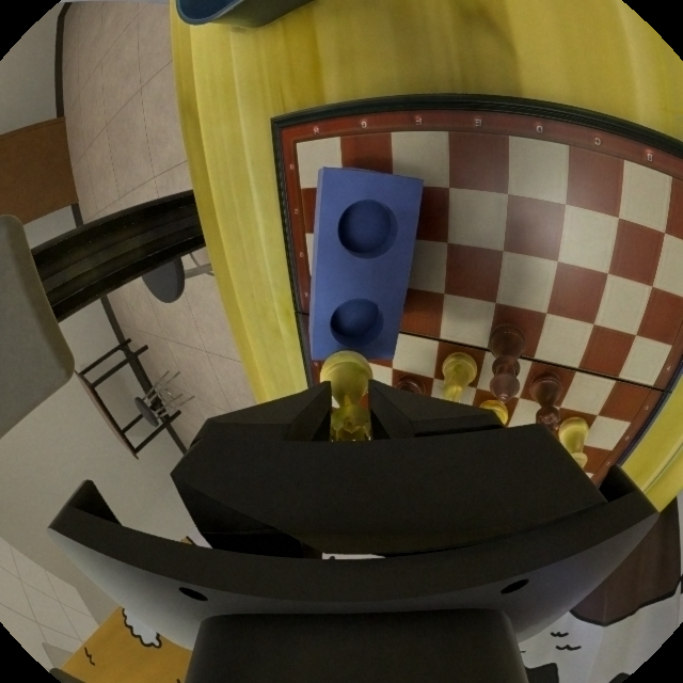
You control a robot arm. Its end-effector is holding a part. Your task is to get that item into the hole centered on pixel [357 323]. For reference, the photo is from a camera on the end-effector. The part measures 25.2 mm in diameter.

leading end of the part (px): (345, 369)
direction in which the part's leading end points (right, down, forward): [-0.04, -0.54, 0.84]
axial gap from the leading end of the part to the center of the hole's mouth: 17.0 mm
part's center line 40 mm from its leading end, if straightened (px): (361, 427)
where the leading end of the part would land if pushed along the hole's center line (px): (341, 351)
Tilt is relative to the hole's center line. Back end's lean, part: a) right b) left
b
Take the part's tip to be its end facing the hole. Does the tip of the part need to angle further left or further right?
Further left
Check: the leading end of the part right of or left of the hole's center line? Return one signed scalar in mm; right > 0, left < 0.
-12.7
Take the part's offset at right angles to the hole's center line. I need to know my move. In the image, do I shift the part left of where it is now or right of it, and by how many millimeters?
Right of it, 12.7 mm
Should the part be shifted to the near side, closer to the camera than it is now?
Yes
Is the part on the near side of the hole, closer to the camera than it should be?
No
